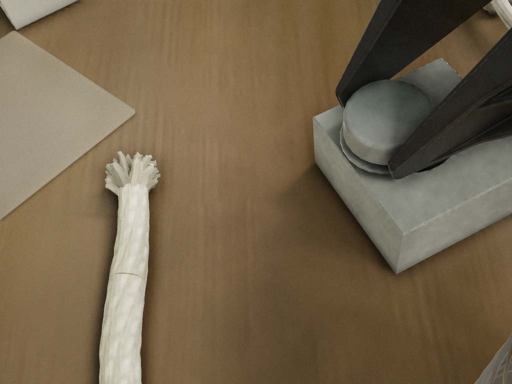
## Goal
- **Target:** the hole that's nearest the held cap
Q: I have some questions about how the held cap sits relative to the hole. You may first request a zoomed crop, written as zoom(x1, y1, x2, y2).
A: zoom(250, 10, 490, 250)
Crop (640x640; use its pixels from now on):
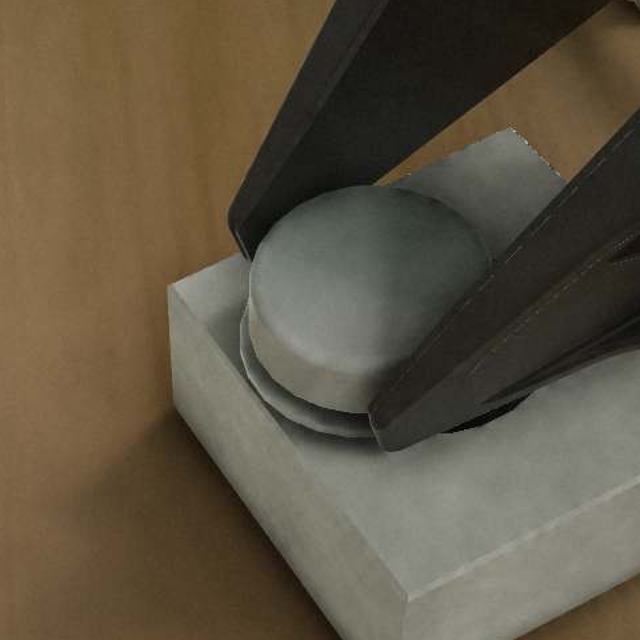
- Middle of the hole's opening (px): x=425, y=336
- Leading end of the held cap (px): x=362, y=338
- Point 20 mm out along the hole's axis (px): x=441, y=229
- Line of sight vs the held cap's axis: 35 degrees
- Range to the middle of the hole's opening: 21.5 cm
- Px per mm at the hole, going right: 8.1
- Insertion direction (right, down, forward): [0.11, 0.55, 0.83]
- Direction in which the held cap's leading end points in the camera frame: [0.10, 0.50, 0.86]
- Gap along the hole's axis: 2.2 mm
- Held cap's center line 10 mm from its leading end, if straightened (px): x=367, y=286
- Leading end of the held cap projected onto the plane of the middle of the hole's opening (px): x=361, y=349
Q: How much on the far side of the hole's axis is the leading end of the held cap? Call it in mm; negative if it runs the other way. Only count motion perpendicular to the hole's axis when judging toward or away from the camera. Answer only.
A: -3.2
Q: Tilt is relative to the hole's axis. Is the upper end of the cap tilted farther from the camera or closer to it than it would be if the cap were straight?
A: closer
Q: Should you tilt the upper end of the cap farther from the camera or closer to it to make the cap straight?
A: farther
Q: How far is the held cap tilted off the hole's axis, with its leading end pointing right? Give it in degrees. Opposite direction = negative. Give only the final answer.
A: -1
